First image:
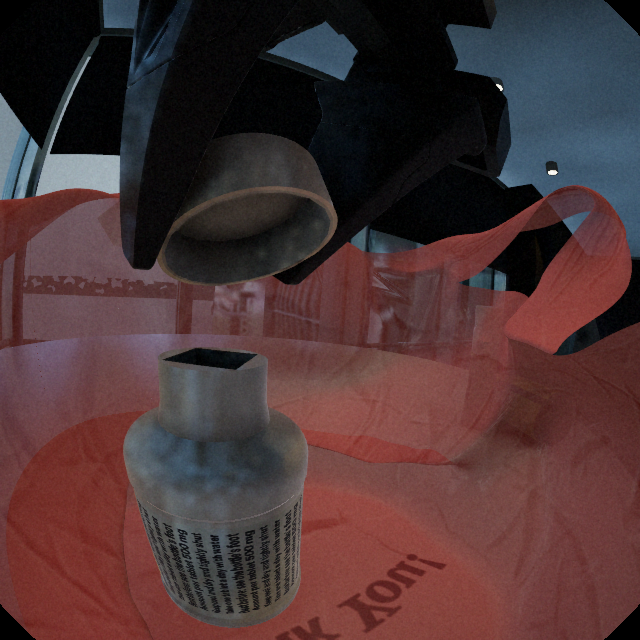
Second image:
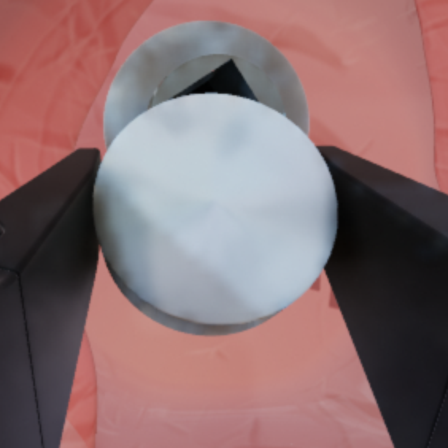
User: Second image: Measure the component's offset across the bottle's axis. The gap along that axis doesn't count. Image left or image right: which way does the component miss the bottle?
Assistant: Image left

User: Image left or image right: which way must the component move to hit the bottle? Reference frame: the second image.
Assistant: Image right

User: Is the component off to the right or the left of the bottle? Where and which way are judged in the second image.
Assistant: It's off to the left.

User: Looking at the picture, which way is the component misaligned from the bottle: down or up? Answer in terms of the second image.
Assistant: Down

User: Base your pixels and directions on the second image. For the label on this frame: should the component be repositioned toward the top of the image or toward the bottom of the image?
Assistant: Top

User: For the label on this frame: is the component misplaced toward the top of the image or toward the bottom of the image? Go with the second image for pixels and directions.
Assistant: Bottom

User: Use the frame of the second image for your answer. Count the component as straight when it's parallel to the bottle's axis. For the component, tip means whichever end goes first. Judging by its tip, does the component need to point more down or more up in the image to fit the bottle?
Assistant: up

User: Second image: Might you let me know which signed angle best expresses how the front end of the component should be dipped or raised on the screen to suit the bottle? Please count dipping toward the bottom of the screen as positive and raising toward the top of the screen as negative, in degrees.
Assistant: -25°
